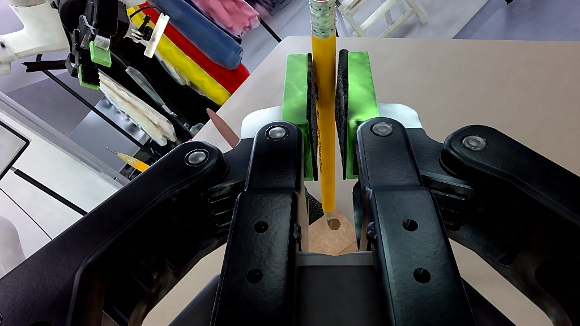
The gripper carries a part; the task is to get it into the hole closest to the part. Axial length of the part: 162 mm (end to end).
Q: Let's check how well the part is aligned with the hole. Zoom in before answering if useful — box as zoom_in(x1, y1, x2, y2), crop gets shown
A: zoom_in(290, 170, 390, 270)
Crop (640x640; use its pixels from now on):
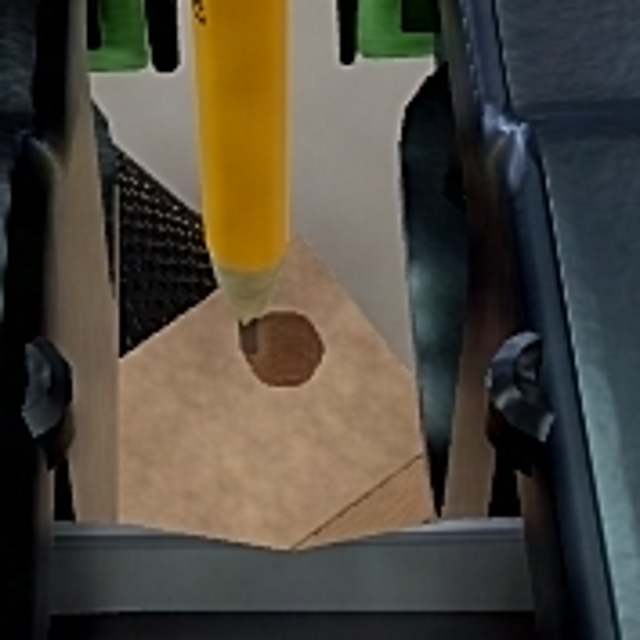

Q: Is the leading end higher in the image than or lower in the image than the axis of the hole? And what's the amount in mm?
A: lower, 1.6 mm

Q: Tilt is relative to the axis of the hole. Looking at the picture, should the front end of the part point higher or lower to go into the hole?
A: higher

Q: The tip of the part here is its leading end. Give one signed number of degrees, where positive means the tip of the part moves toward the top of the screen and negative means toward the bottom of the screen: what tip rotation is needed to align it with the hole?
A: 9

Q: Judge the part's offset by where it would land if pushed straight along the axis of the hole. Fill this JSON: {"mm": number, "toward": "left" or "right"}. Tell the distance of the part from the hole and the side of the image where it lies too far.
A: {"mm": 3.4, "toward": "left"}

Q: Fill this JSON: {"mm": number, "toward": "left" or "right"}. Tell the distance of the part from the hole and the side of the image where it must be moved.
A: {"mm": 3.4, "toward": "right"}

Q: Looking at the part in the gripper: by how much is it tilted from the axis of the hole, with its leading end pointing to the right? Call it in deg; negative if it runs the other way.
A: -1

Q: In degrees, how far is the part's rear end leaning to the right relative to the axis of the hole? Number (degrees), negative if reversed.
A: 1
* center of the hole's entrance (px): (283, 349)
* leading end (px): (249, 351)
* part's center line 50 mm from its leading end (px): (242, 106)
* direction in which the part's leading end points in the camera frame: [0.10, 0.54, 0.83]

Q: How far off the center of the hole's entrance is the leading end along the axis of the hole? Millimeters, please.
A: Unclear from nearly end-on: about 0 to 19 mm. A side view would help.
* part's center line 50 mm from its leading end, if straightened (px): (236, 193)
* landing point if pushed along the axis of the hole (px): (251, 364)
